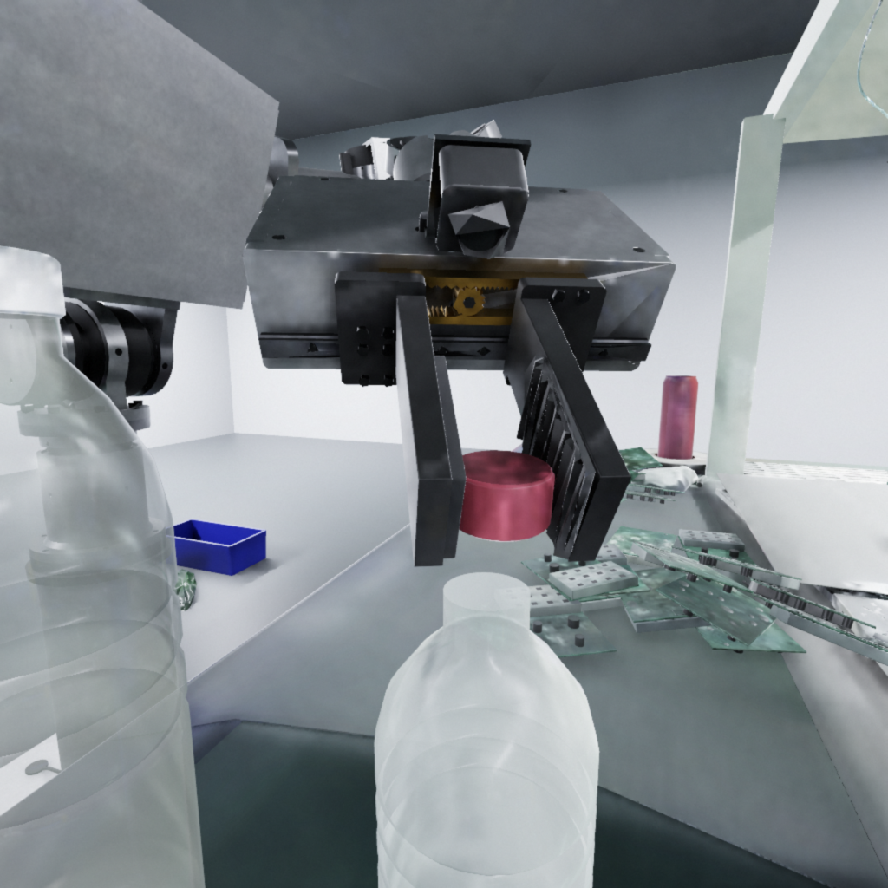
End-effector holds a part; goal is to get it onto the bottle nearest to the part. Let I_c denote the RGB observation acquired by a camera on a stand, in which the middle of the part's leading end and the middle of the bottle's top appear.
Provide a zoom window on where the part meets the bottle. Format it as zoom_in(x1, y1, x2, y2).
zoom_in(390, 400, 660, 670)
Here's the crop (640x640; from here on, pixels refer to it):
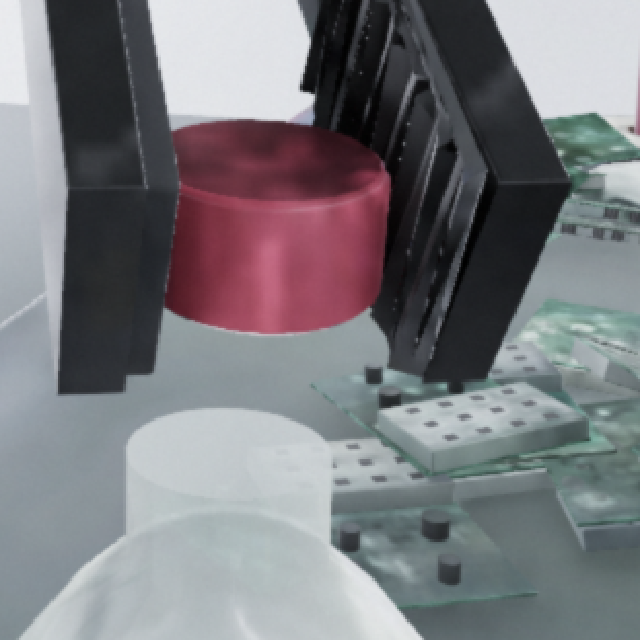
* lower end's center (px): [257, 281]
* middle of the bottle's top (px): [228, 449]
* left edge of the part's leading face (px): [136, 273]
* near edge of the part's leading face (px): [256, 340]
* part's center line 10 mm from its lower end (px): [262, 193]
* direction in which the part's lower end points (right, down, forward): [-0.02, 0.95, 0.31]
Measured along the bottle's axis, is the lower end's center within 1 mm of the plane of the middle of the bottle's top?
no
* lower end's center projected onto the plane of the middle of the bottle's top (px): [253, 446]
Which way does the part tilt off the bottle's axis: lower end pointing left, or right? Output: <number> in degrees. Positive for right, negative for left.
-2
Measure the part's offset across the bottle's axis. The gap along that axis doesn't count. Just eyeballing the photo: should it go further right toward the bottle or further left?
It should go further left.
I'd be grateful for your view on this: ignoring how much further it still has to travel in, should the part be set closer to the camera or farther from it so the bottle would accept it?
closer
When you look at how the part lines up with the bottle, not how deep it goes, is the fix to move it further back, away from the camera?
No
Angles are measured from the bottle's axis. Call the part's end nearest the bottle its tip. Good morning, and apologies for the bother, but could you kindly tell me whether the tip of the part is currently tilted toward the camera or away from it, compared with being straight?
Away
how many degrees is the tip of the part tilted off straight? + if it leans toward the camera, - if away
-9°
